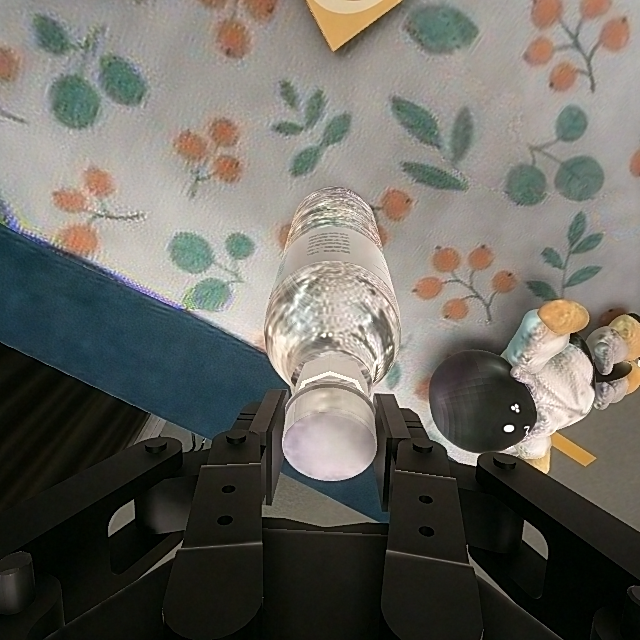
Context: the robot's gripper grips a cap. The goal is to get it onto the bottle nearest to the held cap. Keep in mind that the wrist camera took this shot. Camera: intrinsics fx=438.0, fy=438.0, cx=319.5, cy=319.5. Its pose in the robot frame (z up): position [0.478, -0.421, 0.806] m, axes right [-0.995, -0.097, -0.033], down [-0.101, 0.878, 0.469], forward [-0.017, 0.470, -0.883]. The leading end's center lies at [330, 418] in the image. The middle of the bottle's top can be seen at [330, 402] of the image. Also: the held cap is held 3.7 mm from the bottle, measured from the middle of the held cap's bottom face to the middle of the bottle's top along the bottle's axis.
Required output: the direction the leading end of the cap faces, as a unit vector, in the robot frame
[-0.01, -0.01, -1.00]
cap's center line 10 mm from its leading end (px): [329, 439]
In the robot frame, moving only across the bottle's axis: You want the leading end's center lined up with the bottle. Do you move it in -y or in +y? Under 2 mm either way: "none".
-y
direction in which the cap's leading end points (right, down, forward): [0.04, -0.47, 0.88]
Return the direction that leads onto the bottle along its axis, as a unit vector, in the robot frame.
[0.00, 0.00, -1.00]
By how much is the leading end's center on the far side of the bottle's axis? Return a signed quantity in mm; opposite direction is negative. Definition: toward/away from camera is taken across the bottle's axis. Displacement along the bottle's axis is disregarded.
3.8
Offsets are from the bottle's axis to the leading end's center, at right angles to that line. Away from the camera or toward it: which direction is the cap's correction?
Toward the camera.
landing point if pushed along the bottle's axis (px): [330, 411]
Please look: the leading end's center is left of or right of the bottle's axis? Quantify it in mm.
left, 0.2 mm
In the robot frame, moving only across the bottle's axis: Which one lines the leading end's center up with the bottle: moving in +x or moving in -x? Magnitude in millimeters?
+x, 0.2 mm
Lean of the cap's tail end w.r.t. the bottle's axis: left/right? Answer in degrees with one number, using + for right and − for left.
-1
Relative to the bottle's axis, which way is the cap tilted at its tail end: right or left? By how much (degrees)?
left, 1 degree
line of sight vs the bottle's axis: 39 degrees
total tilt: 1 degree
